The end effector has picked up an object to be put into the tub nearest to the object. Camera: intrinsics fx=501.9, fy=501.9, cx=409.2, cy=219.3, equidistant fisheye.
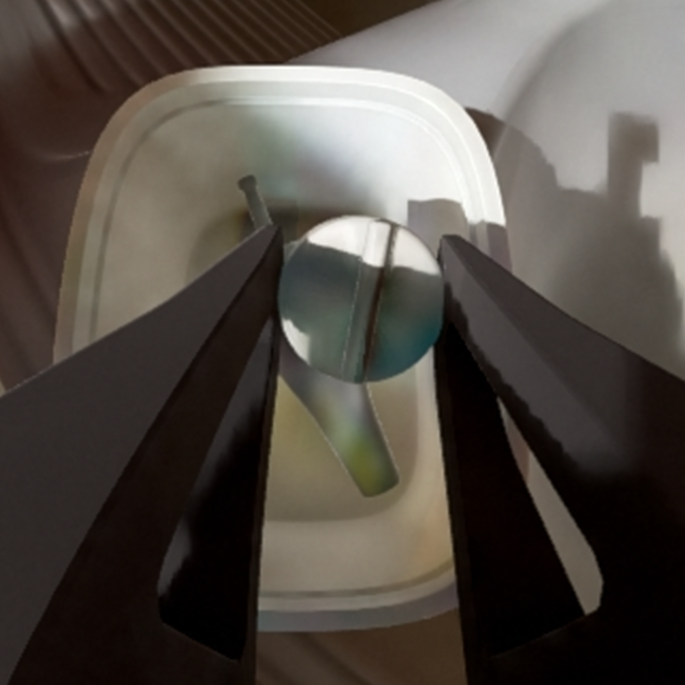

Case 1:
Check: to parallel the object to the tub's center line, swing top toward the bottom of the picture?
No
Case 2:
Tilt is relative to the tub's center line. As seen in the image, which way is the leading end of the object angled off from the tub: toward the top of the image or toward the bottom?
top
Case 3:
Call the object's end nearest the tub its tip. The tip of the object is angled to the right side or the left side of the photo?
It is angled to the left side.
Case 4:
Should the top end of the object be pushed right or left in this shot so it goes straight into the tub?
Left.
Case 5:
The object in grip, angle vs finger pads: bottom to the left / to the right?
Left
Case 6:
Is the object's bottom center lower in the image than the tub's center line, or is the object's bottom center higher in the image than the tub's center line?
Higher
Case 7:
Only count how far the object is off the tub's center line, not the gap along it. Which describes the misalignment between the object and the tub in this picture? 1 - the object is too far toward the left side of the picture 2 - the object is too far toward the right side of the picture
2
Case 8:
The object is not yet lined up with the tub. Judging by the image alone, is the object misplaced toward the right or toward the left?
Toward the right
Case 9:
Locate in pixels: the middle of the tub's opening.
(280, 320)
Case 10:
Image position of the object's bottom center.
(356, 294)
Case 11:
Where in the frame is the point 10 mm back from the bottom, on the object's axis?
(364, 300)
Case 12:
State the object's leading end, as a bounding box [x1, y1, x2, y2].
[278, 216, 432, 371]
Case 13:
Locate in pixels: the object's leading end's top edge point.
(362, 216)
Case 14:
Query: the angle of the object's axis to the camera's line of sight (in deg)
8 degrees
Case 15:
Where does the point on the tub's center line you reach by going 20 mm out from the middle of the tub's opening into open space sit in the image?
(269, 292)
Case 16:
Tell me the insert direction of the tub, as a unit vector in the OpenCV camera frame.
[-0.17, 0.39, 0.91]
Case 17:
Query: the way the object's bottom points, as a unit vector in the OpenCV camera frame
[-0.21, 0.06, 0.97]
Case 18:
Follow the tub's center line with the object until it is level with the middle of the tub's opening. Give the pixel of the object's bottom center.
(354, 302)
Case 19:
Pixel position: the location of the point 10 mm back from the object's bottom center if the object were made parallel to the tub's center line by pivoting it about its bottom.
(361, 278)
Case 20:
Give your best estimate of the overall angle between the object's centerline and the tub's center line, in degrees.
19 degrees
